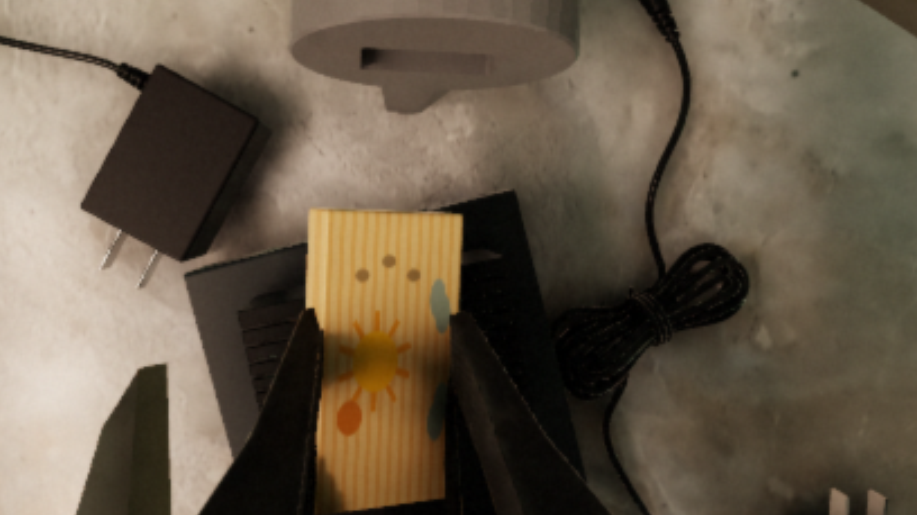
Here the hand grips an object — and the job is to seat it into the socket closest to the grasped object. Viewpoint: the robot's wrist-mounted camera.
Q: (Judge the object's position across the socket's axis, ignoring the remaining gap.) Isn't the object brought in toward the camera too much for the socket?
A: Yes

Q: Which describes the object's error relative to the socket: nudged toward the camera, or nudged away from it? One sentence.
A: It's nudged toward the camera.

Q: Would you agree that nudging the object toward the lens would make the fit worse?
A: Yes

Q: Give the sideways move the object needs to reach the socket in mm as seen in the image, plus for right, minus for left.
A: +8.3 mm
